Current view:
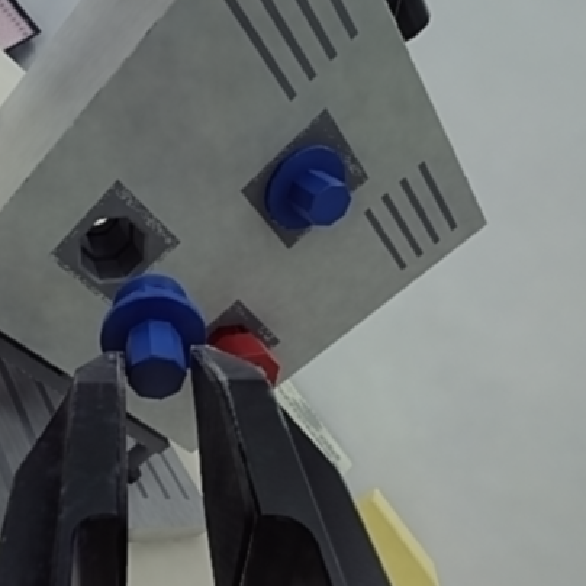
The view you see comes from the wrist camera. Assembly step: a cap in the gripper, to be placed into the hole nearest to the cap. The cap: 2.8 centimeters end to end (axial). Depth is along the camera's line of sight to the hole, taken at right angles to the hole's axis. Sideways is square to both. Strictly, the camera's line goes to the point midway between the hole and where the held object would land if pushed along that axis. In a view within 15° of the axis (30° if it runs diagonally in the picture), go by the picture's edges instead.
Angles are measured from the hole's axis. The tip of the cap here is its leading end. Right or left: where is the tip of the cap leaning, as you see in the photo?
right
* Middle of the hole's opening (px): (113, 250)
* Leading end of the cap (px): (149, 303)
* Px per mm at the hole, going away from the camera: 3.2
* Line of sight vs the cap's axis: 32 degrees
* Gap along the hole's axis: 32.0 mm
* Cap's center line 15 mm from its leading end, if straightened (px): (166, 337)
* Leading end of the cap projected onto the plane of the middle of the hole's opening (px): (121, 248)
